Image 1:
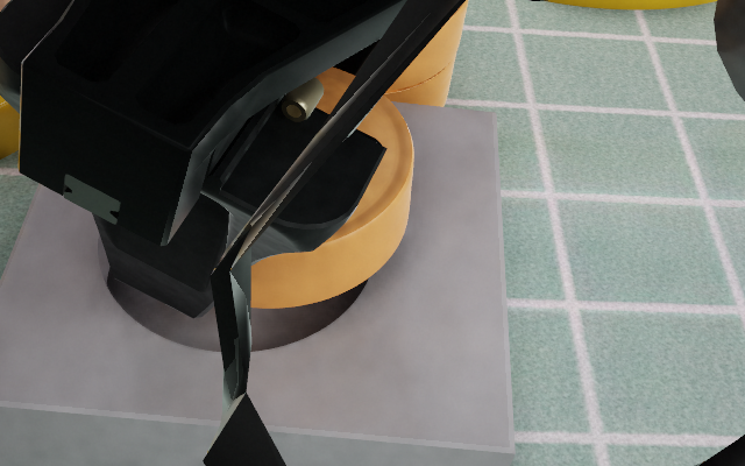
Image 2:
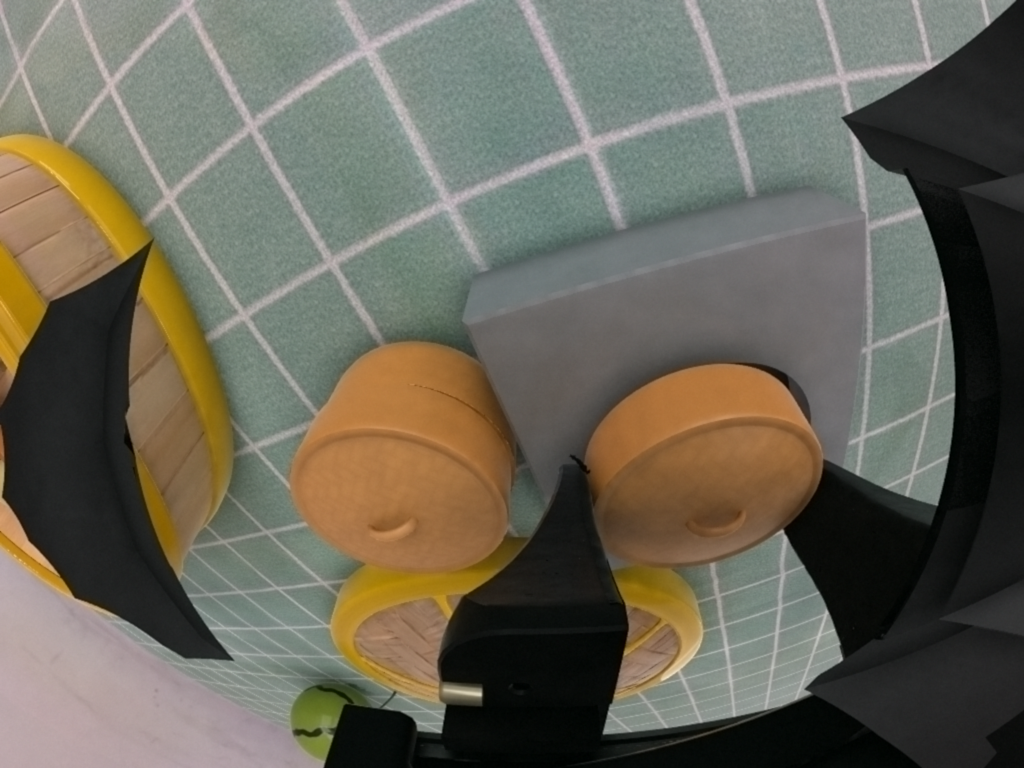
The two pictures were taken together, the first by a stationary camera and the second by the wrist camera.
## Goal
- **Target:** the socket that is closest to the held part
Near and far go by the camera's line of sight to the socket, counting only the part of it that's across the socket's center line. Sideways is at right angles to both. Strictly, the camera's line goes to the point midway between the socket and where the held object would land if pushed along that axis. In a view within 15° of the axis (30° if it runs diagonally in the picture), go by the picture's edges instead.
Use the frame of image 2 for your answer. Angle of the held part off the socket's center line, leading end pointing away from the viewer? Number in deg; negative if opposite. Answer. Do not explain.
-3
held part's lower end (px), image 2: (695, 455)
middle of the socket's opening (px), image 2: (716, 454)
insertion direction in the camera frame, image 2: [0.02, -0.57, 0.82]
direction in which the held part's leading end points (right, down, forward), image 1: [-0.03, 0.67, 0.74]

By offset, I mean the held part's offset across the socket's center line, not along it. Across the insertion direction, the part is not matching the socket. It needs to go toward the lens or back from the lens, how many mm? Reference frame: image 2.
Back from the lens, 8.7 mm.

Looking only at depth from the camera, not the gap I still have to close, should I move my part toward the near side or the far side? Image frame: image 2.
Toward the far side.
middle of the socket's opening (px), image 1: (239, 236)

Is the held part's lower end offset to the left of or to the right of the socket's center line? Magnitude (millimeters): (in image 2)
5.5 mm left

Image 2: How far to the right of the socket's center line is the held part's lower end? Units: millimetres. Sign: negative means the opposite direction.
-5.5

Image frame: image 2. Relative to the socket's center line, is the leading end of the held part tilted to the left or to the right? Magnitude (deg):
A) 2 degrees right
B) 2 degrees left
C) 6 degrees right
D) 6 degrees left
A

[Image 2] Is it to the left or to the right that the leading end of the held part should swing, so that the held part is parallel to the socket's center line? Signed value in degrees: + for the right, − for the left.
-2
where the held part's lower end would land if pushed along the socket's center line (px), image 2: (690, 442)
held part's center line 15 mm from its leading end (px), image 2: (709, 498)
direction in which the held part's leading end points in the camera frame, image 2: [0.02, -0.62, 0.78]
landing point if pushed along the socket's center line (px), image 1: (275, 216)
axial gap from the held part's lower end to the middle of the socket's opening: 5.1 mm
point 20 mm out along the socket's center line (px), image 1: (238, 176)
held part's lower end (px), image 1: (275, 202)

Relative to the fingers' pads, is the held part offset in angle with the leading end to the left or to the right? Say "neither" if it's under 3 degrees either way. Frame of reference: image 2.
neither
